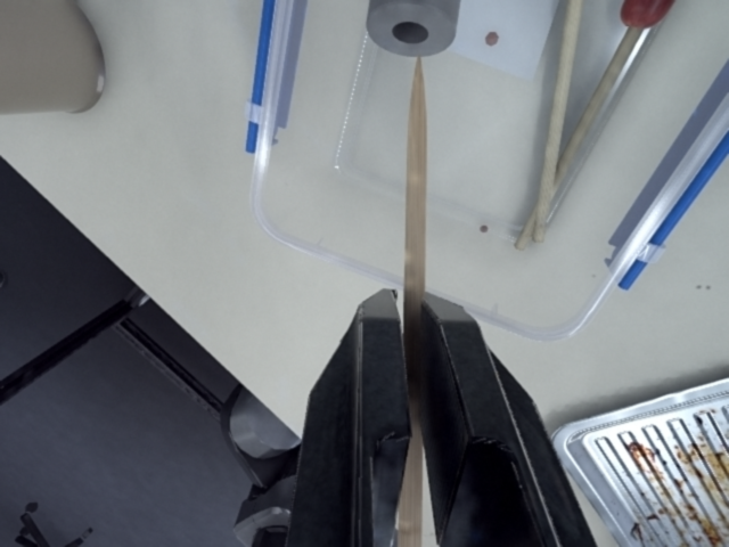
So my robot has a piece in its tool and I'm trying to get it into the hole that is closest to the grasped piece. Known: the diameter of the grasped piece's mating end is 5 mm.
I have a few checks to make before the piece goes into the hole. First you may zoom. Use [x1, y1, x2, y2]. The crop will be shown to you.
[340, 0, 520, 180]
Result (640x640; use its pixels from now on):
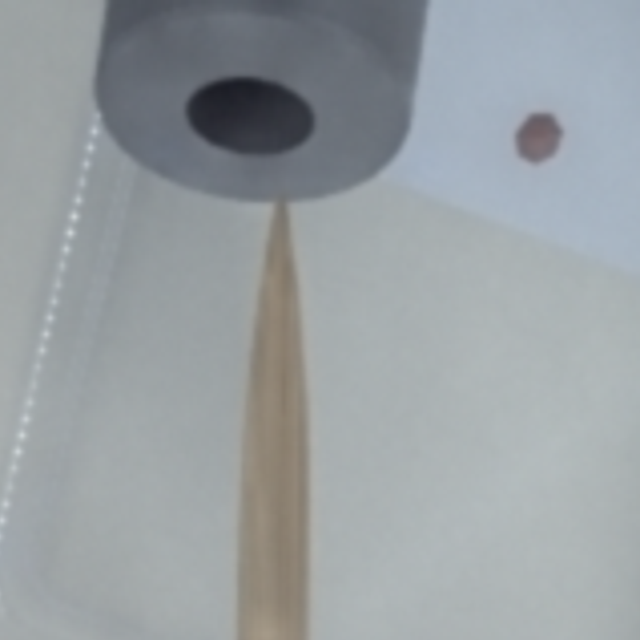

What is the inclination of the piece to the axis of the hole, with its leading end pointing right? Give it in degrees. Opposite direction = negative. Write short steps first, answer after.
Leading end at [280, 189]
30 mm back along its center line: [273, 565]
If it were straight, that would be at [222, 589]
The difference has a component of 45.2 px right
At about 13.75 px/mm, that's 45.2 / 13.75 = 3.3 mm
Its rear end leans asin(3.3 / 30) = 6° that way, so its leading end points left
=> -6

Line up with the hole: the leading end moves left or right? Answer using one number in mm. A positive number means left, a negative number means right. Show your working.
Leading end at [280, 189], hole at [250, 118]
Gap along the axis ≈ 7.1 mm
Pushed straight in, it lands at [294, 95]
Its miss has a component of 40.8 px right
Scale that way ≈ 13.17 px/mm
Offset = 40.8 / 13.17 = 3.1 mm
=> +3.1

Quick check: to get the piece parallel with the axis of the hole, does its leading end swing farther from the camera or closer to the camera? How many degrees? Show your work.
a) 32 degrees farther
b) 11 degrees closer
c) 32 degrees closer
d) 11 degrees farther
If it were straight, the piece would be seen about 62° from end-on
It's seen about 51° from end-on
Its rear end leans 62 - 51 = 11° closer to the camera, so its leading end points farther from the camera
=> b

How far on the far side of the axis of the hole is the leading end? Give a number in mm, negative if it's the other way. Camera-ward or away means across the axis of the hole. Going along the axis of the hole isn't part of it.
-3.6

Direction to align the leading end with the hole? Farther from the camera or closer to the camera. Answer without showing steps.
Farther

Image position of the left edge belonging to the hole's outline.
[185, 109]

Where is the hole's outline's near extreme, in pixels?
[255, 77]

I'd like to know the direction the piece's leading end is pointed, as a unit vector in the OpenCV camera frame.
[0.04, -0.98, 0.19]

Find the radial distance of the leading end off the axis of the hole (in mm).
4.7 mm
